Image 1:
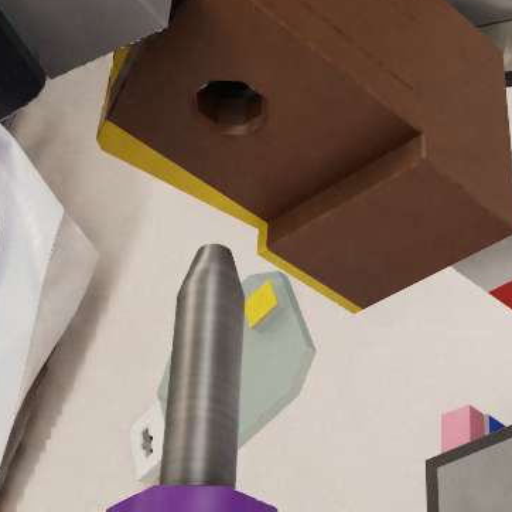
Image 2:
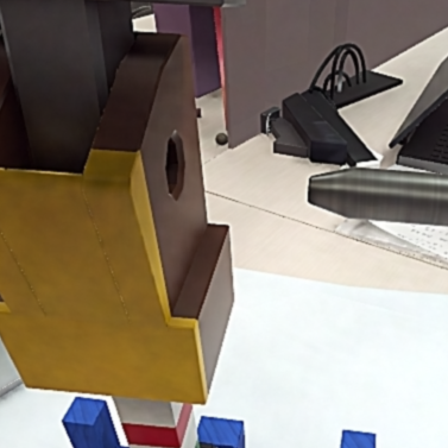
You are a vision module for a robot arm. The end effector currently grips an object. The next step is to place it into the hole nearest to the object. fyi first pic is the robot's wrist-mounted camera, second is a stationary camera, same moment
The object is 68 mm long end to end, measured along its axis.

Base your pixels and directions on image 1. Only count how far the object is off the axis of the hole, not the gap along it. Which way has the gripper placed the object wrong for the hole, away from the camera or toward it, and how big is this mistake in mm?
Away from the camera, 1.9 mm.
